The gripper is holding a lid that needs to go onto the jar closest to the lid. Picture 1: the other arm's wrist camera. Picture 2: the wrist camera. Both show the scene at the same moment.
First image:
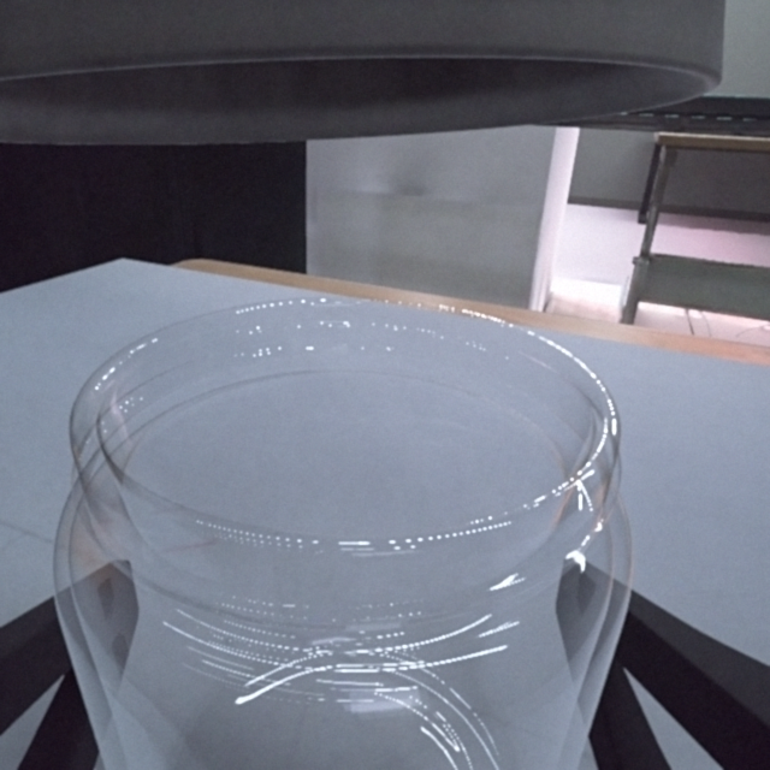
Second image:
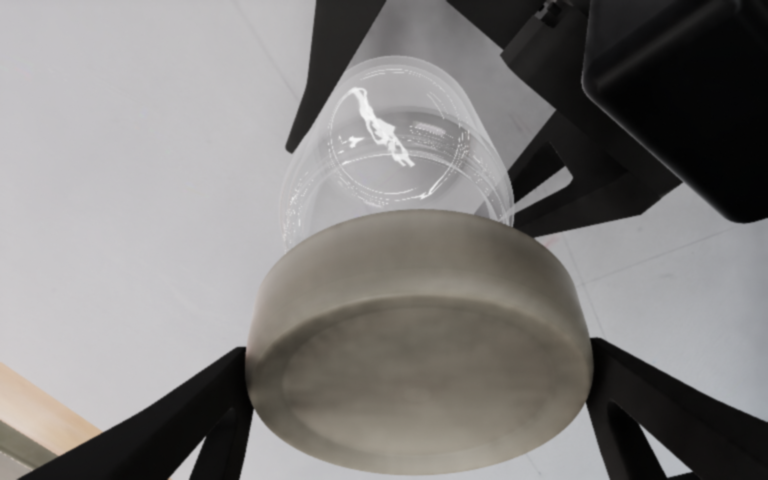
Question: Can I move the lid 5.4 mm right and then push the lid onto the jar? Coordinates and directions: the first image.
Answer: No. Swing the lid's tail end 4 degrees right and 6 degrees to the near side, pivoting on its leading end. Then make that move, and guide it straight on.

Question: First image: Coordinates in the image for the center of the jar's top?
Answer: (353, 372)

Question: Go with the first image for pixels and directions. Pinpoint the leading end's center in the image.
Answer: (311, 122)

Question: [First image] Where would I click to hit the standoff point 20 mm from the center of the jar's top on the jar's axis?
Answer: (355, 230)

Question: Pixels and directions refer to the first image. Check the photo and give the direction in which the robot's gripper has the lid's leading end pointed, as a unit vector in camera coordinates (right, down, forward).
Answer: [0.05, 0.93, 0.35]

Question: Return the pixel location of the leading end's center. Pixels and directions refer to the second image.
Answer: (413, 336)

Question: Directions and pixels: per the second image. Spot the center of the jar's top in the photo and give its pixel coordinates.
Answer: (396, 256)

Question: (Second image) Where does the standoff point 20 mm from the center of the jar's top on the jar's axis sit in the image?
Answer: (396, 296)

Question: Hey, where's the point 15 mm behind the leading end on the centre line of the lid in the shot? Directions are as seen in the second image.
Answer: (416, 386)

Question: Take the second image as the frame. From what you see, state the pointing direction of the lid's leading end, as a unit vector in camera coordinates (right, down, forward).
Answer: [0.01, -0.65, 0.76]

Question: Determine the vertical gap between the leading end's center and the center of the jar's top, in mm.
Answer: 32.3

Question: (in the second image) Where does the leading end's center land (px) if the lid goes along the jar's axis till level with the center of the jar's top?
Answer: (409, 264)

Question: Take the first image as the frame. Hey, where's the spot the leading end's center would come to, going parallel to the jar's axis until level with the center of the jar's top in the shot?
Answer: (315, 371)
